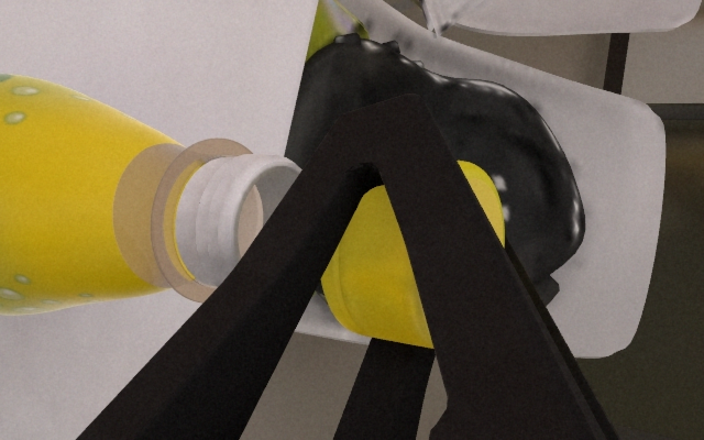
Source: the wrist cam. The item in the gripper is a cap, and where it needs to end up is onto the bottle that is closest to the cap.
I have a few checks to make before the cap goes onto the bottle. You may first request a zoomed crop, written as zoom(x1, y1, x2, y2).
zoom(190, 90, 470, 370)
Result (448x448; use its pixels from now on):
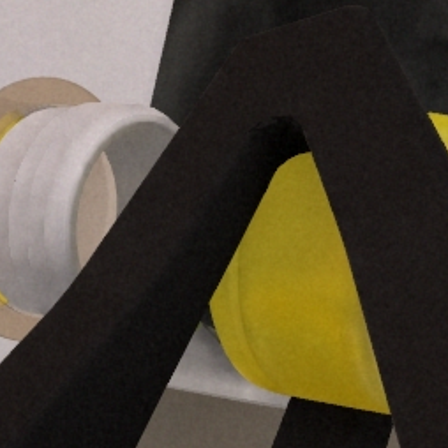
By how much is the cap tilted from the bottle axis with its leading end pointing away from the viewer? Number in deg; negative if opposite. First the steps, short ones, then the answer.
If it were straight, the cap would be seen about 57° from end-on
It's seen about 56° from end-on
Its rear end leans 57 - 56 = 1° toward the viewer, so its leading end points away from the viewer
So: +1
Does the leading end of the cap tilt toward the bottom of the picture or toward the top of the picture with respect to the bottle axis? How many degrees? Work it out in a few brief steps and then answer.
Leading end at (295, 244)
10 mm back along its center line: (376, 257)
If it were straight, that would be at (377, 255)
The difference has a component of 2.2 px toward the bottom of the picture
At about 9.88 px/mm, that's 2.2 / 9.88 = 0.2 mm
Its rear end leans asin(0.2 / 10) = 1° that way, so its leading end points toward the top of the picture
So: 1° up
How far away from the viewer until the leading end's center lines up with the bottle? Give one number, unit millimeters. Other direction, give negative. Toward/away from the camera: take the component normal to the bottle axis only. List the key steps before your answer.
Leading end at (295, 244), bottle at (143, 222)
Gap along the axis ≈ 19.3 mm
Pushed straight on, it lands at (157, 227)
Its miss has a component of 14.2 px away from the viewer
Scale that way ≈ 5.63 px/mm
Offset = 14.2 / 5.63 = 2.5 mm
So: -2.5
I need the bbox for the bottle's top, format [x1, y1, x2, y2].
[62, 110, 211, 333]
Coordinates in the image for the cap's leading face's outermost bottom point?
(274, 389)
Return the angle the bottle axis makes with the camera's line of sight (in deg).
49
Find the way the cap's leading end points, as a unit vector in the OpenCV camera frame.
[-0.80, -0.11, 0.59]
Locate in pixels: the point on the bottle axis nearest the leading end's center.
(282, 240)
